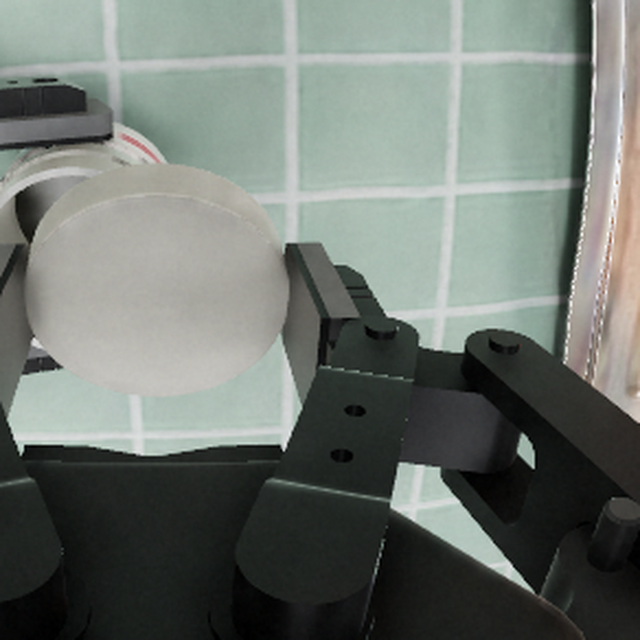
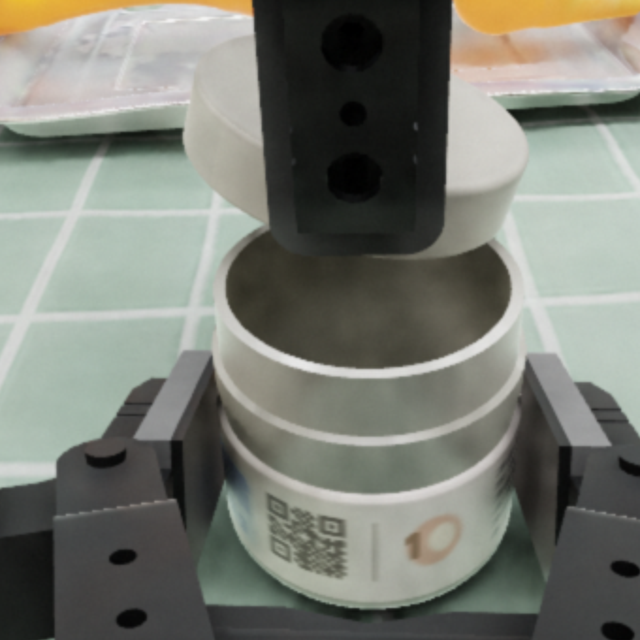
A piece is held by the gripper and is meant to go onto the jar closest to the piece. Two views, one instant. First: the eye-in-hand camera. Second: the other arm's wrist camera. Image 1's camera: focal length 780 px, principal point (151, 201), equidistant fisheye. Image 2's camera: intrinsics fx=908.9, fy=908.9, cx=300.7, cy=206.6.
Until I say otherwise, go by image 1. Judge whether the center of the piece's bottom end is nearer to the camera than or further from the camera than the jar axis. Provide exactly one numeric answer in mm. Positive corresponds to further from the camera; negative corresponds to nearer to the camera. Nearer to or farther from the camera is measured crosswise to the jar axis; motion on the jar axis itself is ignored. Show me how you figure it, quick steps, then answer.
Image 1: leading end at (156, 271), jar at (75, 266)
Image 2: leading end at (346, 163), jar at (366, 276)
Let g be the gap along the axis, d the offset away from image 1's camera, and s the offset to the right in image 1
s ≈ 17.5 mm
In image 1 it looks -3.0 mm out along the axis: 0.4 g + 0.91 d - 0.11 s = -3.0
In image 2 it looks 18.3 mm out along the axis: 0.83 g - 0.08 d + 0.55 s = 18.3
Solving: g = 9.9 mm, d = -5.5 mm
Answer: -5.5

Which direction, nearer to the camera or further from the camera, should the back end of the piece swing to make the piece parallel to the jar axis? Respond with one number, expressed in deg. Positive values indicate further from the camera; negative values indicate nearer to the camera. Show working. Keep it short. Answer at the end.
If it were straight, the piece would be seen about 23° from end-on
It's seen about 39° from end-on
Its back end leans 39 - 23 = 16° further from the camera, so its leading end points nearer to the camera
Answer: -16

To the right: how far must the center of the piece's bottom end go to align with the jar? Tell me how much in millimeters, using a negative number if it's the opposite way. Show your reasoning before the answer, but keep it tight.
Leading end at (156, 271), jar at (75, 266)
Gap along the axis ≈ 9.8 mm
Pushed straight on, it lands at (156, 254)
Its miss has a component of 79.1 px to the right
Scale that way ≈ 4.53 px/mm
Offset = 79.1 / 4.53 = 17.5 mm
Answer: -17.5

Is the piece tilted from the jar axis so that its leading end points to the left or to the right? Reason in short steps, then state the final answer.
Leading end at (156, 271)
10 mm back along its center line: (156, 303)
If it were straight, that would be at (156, 292)
The difference has a component of 1.5 px to the right
At about 5.07 px/mm, that's 1.5 / 5.07 = 0.3 mm
Its back end leans asin(0.3 / 10) = 2° that way, so its leading end points to the left
Answer: left
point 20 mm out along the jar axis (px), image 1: (65, 306)
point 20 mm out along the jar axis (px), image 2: (365, 156)
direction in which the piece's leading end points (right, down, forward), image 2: [-0.22, 0.84, 0.50]
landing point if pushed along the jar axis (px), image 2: (347, 216)

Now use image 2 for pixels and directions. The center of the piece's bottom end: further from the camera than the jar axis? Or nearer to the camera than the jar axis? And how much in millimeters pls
further, 18.1 mm

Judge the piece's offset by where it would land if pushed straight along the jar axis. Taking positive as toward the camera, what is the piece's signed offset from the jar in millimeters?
-18.1 mm
